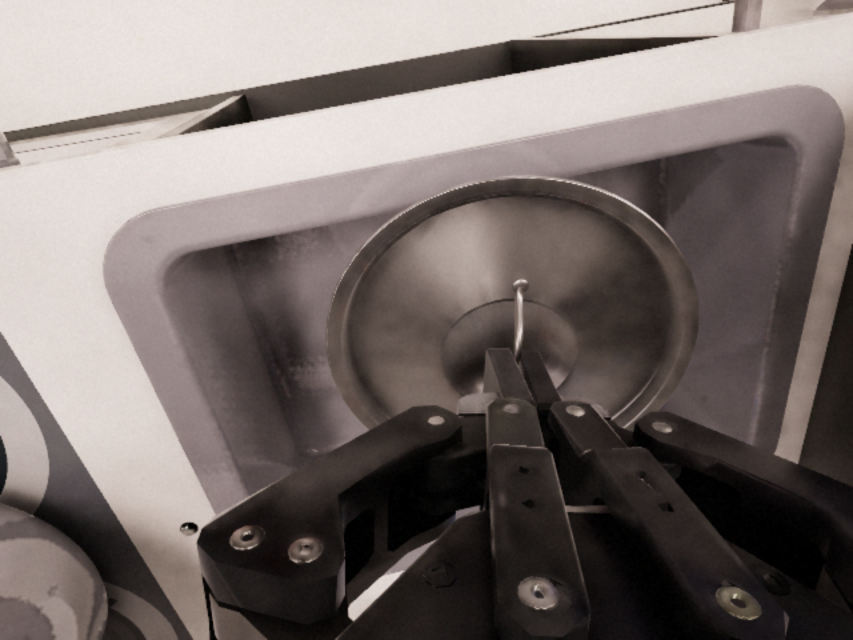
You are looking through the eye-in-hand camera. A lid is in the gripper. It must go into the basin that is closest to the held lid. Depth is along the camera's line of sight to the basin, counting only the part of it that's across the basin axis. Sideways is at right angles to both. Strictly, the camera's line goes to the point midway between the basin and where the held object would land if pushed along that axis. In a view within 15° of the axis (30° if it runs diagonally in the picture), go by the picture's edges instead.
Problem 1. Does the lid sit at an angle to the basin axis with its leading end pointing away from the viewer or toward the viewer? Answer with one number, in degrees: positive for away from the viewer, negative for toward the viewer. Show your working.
Leading end at x=505, y=339
10 mm back along its center line: x=508, y=357
If it were straight, that would be at x=514, y=354
The difference has a component of 0.4 px away from the viewer
At about 2.51 px/mm, that's 0.4 / 2.51 = 0.2 mm
Its tail end leans asin(0.2 / 10) = 1° that way, so its leading end points toward the viewer
Answer: -1

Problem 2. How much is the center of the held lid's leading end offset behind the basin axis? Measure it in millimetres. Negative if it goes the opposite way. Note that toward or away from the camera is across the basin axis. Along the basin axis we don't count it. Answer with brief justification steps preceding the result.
Leading end at x=505, y=339, basin at x=509, y=385
Gap along the axis ≈ 17.9 mm
Pushed straight in, it lands at x=491, y=316
Its miss has a component of 68.9 px toward the viewer
Scale that way ≈ 2.14 px/mm
Offset = 68.9 / 2.14 = 32.2 mm
Answer: -32.2

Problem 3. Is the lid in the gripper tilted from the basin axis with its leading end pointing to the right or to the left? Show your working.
Leading end at x=505, y=339
10 mm back along its center line: x=508, y=357
If it were straight, that would be at x=514, y=354
The difference has a component of 6.6 px to the left
At about 3.09 px/mm, that's 6.6 / 3.09 = 2.1 mm
Its tail end leans asin(2.1 / 10) = 12° that way, so its leading end points to the right
Answer: Right

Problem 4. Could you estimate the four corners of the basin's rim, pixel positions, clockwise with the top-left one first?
x=142, y=260, x=808, y=127, x=747, y=465, x=283, y=579

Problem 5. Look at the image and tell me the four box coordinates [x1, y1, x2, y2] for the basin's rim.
[142, 127, 808, 579]

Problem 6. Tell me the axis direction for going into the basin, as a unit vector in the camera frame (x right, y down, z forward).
[-0.16, -0.45, 0.88]

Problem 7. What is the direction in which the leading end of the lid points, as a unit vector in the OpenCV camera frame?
[0.02, -0.56, 0.83]

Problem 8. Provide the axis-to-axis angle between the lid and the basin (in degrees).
12°
